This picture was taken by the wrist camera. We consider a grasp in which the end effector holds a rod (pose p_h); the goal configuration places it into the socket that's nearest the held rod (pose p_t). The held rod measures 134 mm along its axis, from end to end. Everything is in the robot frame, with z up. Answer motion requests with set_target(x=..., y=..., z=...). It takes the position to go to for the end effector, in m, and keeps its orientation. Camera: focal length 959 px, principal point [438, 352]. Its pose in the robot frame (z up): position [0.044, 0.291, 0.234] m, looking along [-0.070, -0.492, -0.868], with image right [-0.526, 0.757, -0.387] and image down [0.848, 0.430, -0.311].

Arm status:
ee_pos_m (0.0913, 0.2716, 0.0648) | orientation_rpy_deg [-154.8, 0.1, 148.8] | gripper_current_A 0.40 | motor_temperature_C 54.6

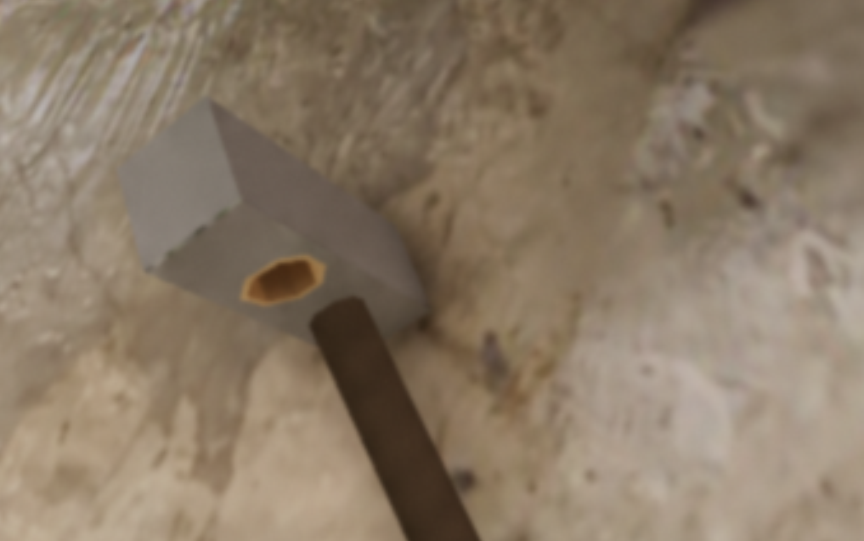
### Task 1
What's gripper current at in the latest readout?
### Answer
0.40 A

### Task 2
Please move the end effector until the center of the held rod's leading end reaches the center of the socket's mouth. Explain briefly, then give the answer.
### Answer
Now at (0.0913, 0.2716, 0.0648)
Move by (0.0001, -0.0155, -0.0004)
x: 0.0913 + 0.0001 = 0.0914
y: 0.2716 - 0.0155 = 0.2561
z: 0.0648 - 0.0004 = 0.0644
Final answer: set_target(x=0.0914, y=0.2561, z=0.0644)

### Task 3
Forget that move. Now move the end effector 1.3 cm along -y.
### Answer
set_target(x=0.0913, y=0.2586, z=0.0648)
